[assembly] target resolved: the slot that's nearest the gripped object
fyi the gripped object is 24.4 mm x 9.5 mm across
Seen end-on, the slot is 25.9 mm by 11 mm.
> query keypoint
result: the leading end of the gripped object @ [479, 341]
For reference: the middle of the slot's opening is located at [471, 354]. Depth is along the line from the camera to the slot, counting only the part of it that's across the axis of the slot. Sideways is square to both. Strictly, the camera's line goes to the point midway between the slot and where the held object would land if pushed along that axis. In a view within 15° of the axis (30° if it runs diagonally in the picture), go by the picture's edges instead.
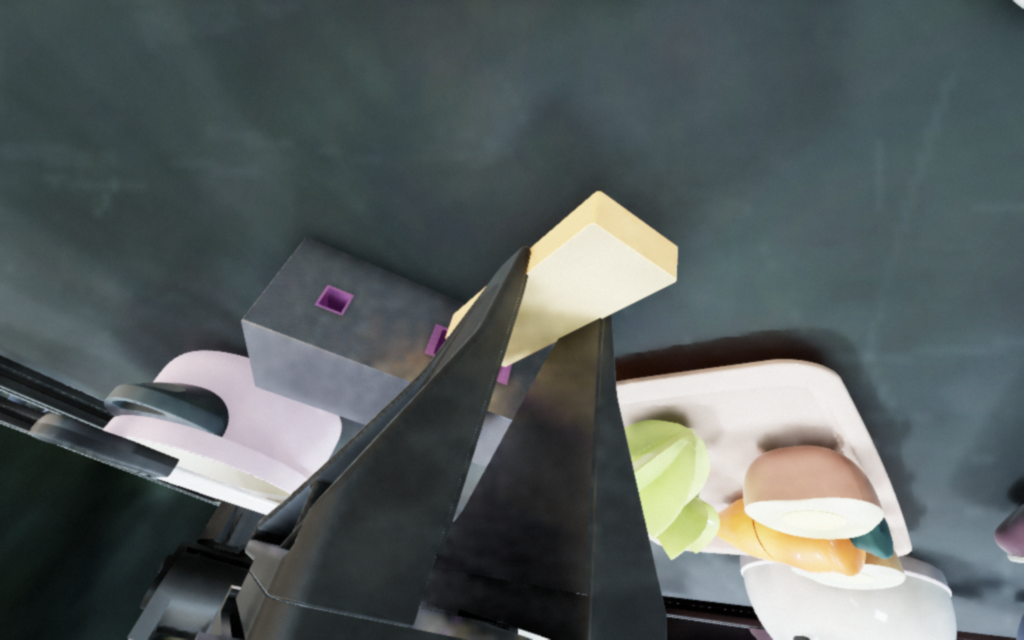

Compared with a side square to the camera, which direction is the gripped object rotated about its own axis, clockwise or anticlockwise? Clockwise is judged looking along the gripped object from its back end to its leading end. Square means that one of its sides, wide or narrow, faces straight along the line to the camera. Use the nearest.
Anticlockwise
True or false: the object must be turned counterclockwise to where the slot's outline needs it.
False
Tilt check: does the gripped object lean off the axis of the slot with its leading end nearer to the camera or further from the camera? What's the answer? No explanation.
Further
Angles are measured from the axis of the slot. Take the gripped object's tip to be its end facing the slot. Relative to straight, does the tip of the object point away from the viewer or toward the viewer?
away
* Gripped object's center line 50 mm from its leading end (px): [566, 283]
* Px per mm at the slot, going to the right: 2.7
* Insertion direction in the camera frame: [-0.38, 0.53, 0.76]
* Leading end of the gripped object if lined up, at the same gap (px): [478, 342]
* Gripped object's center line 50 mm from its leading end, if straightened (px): [539, 248]
